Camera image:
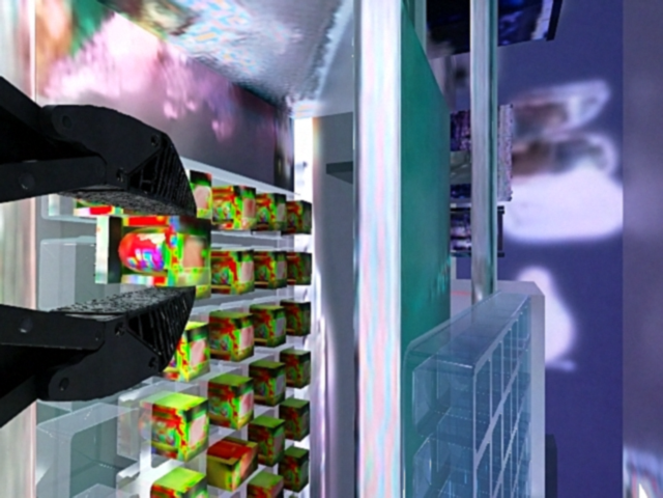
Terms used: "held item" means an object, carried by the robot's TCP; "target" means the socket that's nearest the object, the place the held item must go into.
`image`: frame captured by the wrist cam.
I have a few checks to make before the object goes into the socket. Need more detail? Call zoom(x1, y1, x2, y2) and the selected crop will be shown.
zoom(40, 120, 300, 380)
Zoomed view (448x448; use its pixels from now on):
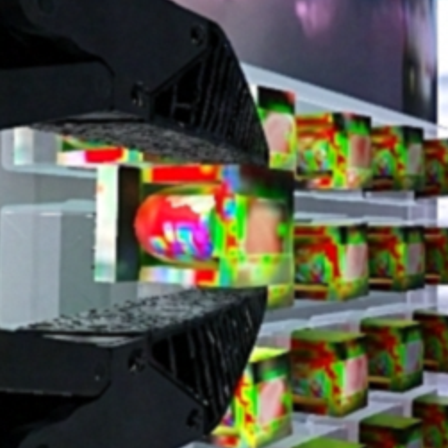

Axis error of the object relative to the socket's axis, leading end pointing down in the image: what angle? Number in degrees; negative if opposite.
-1

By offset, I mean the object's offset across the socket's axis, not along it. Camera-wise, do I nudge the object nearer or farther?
farther

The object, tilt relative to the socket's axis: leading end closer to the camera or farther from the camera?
farther
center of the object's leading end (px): (142, 224)
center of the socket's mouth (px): (124, 267)
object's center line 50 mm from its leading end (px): (261, 226)
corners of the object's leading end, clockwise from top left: (93, 177), (187, 185), (185, 265), (91, 268)
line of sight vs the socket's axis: 37°
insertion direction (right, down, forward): [-0.91, 0.00, 0.40]
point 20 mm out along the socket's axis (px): (170, 269)
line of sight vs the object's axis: 35°
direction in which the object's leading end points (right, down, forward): [-0.89, -0.01, 0.46]
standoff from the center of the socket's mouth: 10.2 mm
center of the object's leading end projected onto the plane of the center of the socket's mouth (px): (119, 224)
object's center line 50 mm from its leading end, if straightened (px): (269, 224)
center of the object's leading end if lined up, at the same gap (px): (147, 268)
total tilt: 4°
